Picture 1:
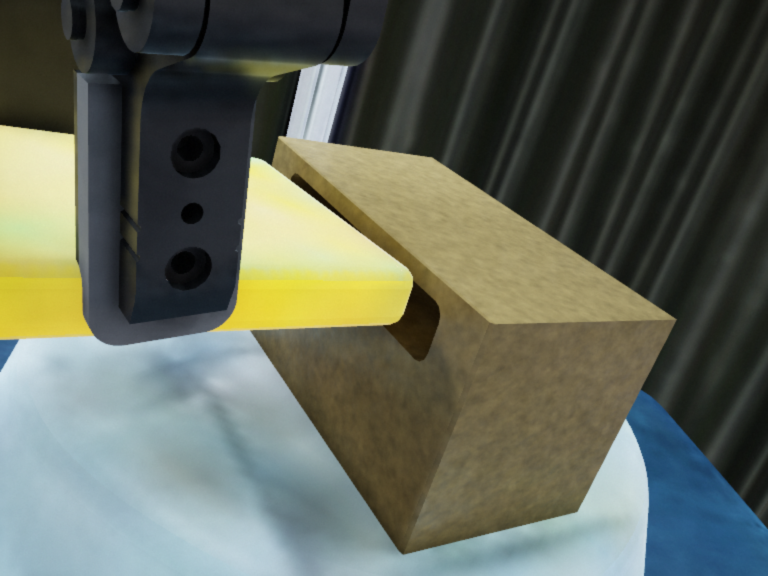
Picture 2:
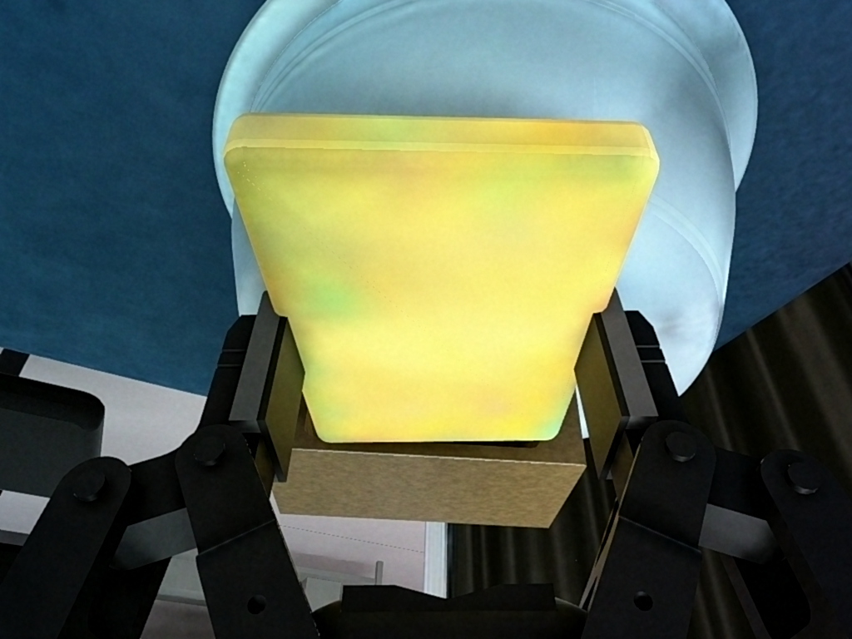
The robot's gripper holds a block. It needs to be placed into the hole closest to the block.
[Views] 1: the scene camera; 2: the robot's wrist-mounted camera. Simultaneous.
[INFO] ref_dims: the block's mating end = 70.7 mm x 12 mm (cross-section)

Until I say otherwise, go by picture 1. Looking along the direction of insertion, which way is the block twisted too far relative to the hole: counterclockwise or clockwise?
counterclockwise
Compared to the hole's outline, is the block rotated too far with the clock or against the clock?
against
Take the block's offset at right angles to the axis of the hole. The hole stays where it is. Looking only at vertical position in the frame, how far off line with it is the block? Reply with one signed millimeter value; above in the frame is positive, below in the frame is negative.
+5.1 mm
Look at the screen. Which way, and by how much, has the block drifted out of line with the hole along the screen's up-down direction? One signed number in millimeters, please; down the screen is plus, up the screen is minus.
-5.1 mm
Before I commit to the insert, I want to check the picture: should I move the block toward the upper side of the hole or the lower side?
Move it toward the lower side in the picture.
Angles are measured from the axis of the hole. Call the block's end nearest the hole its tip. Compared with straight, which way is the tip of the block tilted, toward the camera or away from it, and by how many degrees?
Away from the camera, 3.8°
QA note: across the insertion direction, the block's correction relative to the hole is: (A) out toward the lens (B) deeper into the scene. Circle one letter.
A
